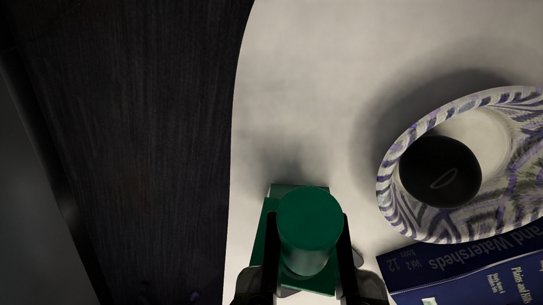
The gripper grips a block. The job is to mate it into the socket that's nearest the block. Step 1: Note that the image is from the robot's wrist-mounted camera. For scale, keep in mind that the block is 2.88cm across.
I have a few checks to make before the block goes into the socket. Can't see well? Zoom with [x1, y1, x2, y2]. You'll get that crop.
[230, 175, 360, 305]
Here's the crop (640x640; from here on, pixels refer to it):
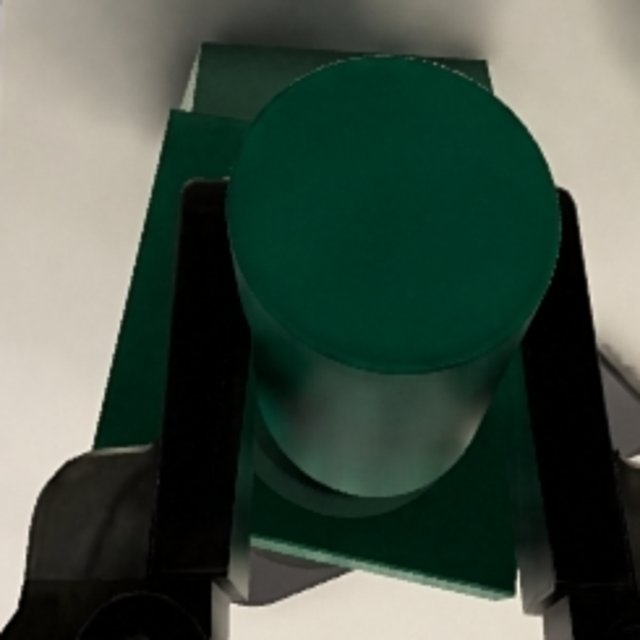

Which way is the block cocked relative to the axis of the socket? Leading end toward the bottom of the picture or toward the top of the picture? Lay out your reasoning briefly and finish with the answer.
Leading end at (367, 371)
50 mm back along its center line: (386, 230)
If it were straight, that would be at (381, 266)
The difference has a component of 35.7 px toward the top of the picture
At about 11.0 px/mm, that's 35.7 / 11.0 = 3.2 mm
Its tail end leans asin(3.2 / 50) = 4° that way, so its leading end points toward the bottom of the picture
Answer: Down

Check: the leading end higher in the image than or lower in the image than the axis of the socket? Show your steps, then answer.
Leading end at (367, 371), socket at (343, 376)
Gap along the axis ≈ 29.3 mm
Pushed straight in, it lands at (362, 409)
Its miss has a component of 33.9 px toward the bottom of the picture
Scale that way ≈ 7.19 px/mm
Offset = 33.9 / 7.19 = 4.7 mm
Answer: Lower

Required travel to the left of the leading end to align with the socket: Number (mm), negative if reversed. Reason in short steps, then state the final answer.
Leading end at (367, 371), socket at (343, 376)
Gap along the axis ≈ 29.3 mm
Pushed straight in, it lands at (362, 409)
Its miss has a component of 16.8 px to the right
Scale that way ≈ 6.74 px/mm
Offset = 16.8 / 6.74 = 2.5 mm
Answer: 2.5

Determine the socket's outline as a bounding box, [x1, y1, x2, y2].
[237, 268, 451, 495]

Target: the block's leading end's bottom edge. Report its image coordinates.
(377, 498)

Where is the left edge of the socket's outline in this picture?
(237, 378)

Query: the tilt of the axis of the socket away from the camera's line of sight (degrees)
10

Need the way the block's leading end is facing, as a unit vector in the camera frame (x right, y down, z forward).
[0.08, 0.60, 0.80]

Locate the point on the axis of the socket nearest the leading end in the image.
(345, 333)
